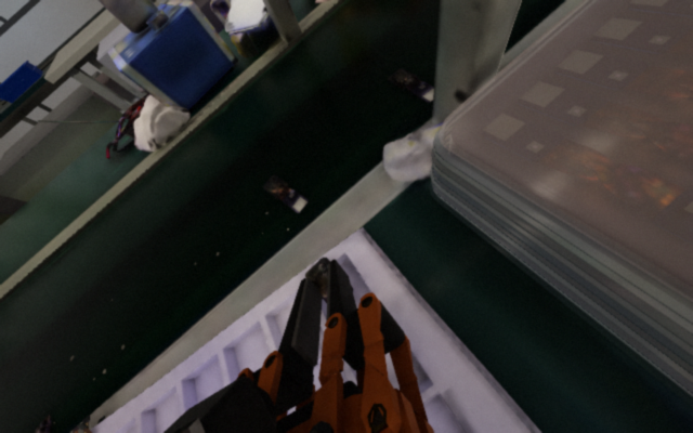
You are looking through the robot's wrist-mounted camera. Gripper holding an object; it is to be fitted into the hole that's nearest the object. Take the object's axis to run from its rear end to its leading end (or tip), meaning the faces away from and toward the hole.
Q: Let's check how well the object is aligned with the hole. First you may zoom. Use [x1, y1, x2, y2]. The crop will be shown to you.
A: [240, 170, 440, 370]
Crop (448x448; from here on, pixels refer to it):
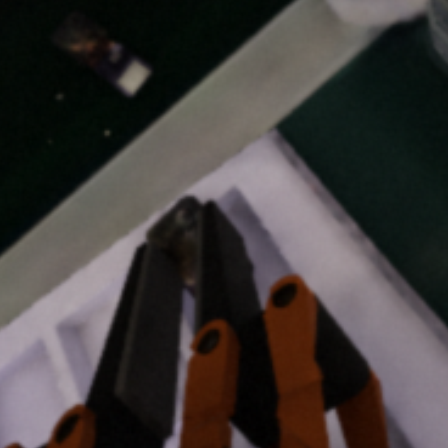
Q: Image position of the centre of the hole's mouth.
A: [225, 273]
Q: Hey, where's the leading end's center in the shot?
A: [199, 251]
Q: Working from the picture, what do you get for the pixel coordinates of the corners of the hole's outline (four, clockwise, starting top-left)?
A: [150, 250], [236, 184], [314, 300], [214, 377]
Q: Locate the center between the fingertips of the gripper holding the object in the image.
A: [190, 247]
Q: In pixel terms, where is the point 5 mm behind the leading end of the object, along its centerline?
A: [196, 255]
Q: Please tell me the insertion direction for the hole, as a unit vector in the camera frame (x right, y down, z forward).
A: [0.33, 0.37, 0.87]
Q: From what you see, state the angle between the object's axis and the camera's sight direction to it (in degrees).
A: 20.0°
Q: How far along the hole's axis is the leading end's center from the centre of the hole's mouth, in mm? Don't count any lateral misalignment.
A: Hard to tell at this size: roughly 2 to 23 mm. A closer look would settle it.
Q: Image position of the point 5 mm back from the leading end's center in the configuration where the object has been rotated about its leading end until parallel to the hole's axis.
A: [194, 250]
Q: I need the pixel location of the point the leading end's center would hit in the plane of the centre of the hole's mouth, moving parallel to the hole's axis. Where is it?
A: [212, 254]
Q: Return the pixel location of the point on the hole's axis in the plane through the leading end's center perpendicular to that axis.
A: [213, 272]
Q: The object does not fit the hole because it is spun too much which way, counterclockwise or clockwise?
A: counterclockwise
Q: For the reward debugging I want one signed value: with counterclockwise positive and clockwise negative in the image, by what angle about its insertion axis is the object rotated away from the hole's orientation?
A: 4.0°
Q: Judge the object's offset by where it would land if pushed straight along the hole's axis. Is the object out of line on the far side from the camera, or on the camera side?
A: On the far side from the camera, 7.2 mm.
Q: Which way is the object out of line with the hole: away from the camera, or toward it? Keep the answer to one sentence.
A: It is out of line away from the camera.
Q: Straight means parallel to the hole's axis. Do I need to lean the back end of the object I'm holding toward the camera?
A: No.
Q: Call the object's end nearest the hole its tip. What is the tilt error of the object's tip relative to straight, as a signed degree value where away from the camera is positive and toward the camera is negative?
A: +12.6°
